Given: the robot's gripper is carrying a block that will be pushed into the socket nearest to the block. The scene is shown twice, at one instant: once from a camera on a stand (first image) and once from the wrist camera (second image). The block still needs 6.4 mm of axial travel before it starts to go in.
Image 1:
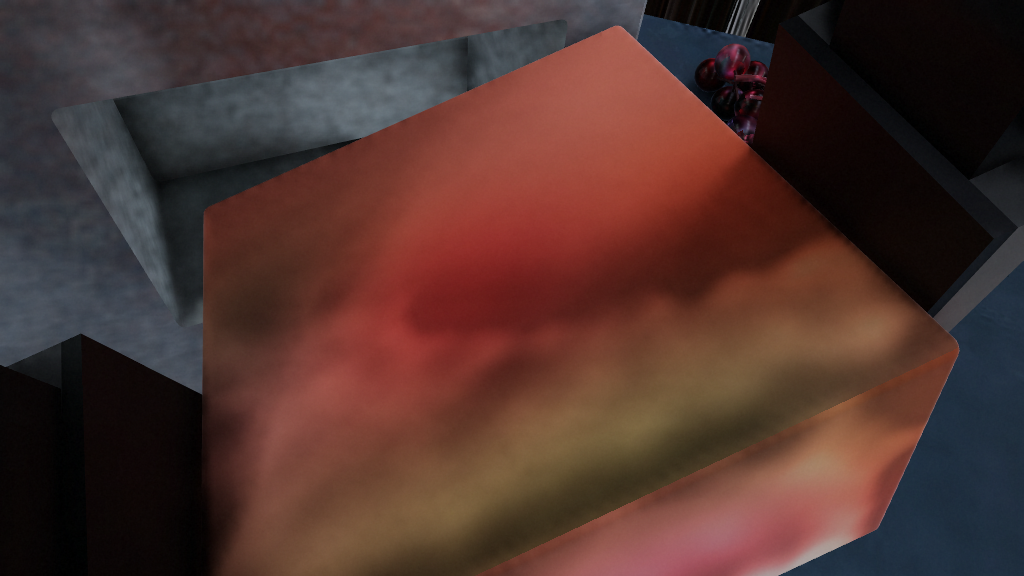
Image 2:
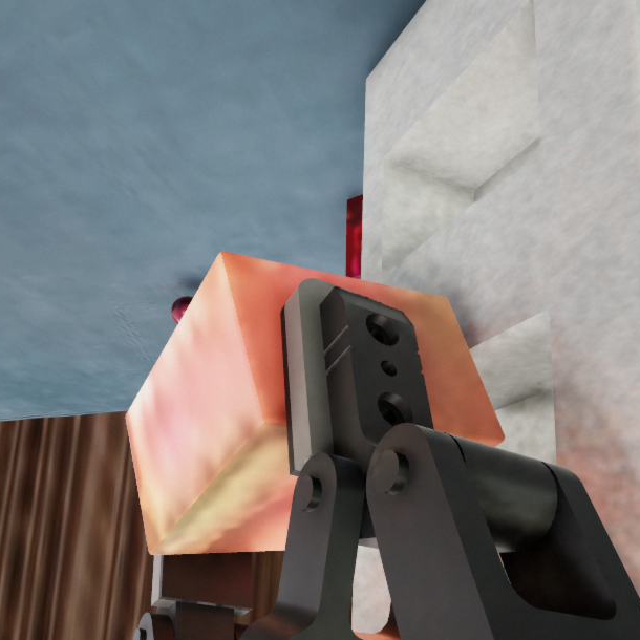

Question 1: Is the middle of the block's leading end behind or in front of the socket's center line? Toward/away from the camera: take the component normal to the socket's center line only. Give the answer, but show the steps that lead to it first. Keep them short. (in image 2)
Image 2: leading end at x=396, y=432, socket at x=450, y=441
Image 1: leading end at x=457, y=213, socket at x=360, y=185
Let g be the gap along the axis, d the offset away from image 2's camera, and s the offset downward in image 2
s ≈ 0.4 mm
In image 2 it looks 12.9 mm out along the axis: 0.8 g + 0.6 d = 12.9
In image 1 it looks 11.4 mm across the axis (right is positive): 0.86 d + 0.51 s = 11.4
Solving: g = 6.4 mm, d = 13.0 mm
So: behind
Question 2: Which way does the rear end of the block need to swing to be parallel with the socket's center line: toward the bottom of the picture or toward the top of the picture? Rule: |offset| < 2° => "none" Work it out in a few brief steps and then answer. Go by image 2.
Leading end at x=396, y=432
50 mm back along its center line: x=209, y=424
If it were straight, that would be at x=199, y=394
The difference has a component of 27.1 px toward the bottom of the picture
At about 4.8 px/mm, that's 27.1 / 4.8 = 5.6 mm
Its rear end leans asin(5.6 / 50) = 6° that way, so its leading end points toward the top of the picture
So: up
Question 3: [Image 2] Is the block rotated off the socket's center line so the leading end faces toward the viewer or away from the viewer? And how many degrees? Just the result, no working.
away, 9°
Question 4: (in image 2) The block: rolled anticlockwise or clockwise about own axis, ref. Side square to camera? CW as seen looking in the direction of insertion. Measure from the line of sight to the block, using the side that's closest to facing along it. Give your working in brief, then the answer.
Across its leading end, its midline runs from x=374, y=370 to x=421, y=501
Square to the camera, that would run from x=400, y=356 to x=392, y=508
So it's rolled about 32° anticlockwise
So: anticlockwise
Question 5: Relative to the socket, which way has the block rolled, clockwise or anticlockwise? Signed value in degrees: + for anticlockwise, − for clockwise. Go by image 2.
17
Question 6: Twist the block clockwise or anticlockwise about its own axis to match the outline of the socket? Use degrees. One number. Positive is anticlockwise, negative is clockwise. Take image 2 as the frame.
-17
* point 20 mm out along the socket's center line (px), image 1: x=406, y=289
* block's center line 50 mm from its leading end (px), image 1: x=594, y=523
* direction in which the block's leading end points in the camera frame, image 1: [-0.31, -0.66, 0.68]
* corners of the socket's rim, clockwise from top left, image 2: x=379, y=395, x=549, y=308, x=559, y=511, x=376, y=542
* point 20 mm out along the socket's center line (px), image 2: x=376, y=426
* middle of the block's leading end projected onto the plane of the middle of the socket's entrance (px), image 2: x=418, y=436
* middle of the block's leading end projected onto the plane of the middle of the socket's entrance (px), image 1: x=442, y=185
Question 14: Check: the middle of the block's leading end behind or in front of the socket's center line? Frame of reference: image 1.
behind
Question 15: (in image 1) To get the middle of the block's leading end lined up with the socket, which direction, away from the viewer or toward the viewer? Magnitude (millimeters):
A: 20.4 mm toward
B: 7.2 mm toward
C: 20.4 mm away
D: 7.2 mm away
B
